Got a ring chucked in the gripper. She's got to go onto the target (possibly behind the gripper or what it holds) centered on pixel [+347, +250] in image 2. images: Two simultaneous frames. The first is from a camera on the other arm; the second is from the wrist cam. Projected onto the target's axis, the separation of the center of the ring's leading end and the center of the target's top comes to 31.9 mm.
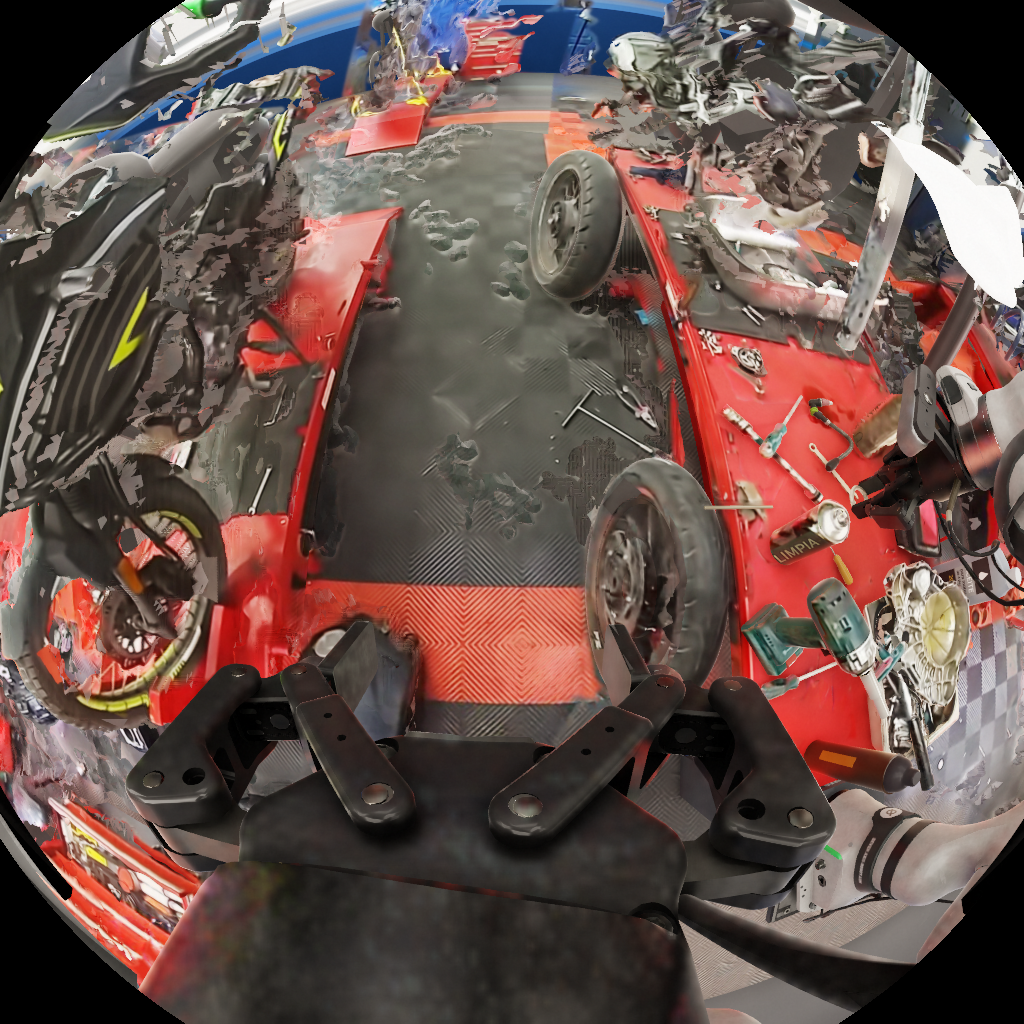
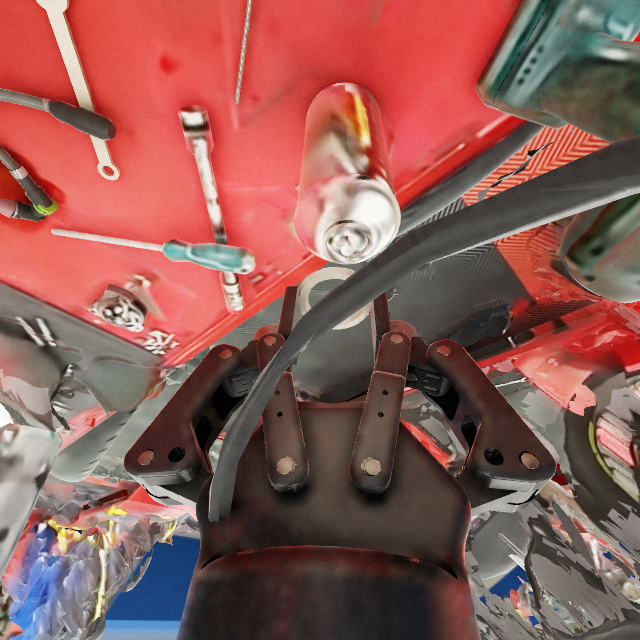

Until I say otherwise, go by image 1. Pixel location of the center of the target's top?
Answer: (844, 514)
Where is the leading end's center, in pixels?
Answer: (858, 500)
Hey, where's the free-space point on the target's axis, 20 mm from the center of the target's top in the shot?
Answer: (853, 510)
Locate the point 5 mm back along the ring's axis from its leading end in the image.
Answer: (860, 499)
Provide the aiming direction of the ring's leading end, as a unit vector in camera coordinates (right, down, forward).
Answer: [-0.08, 0.24, 0.97]
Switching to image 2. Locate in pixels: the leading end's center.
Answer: (335, 296)
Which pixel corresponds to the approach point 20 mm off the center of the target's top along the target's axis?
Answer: (348, 274)
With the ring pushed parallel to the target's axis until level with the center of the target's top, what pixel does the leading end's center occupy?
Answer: (335, 256)
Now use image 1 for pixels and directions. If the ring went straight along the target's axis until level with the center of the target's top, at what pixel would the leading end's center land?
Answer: (844, 509)
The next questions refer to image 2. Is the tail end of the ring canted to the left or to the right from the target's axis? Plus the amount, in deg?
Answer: left, 1°
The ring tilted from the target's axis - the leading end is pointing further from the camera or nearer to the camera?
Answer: further
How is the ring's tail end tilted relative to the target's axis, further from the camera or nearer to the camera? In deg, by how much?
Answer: nearer, 8°
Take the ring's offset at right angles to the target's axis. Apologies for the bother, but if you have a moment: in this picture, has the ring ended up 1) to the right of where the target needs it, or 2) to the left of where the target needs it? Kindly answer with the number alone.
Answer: 2
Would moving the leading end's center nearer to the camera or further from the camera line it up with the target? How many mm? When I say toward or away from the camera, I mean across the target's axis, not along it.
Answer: nearer, 4.5 mm
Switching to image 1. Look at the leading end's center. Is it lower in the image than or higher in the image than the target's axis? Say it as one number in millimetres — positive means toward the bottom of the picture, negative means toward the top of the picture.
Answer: -7.7
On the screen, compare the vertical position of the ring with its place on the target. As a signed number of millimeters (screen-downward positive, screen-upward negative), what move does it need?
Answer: +7.7 mm
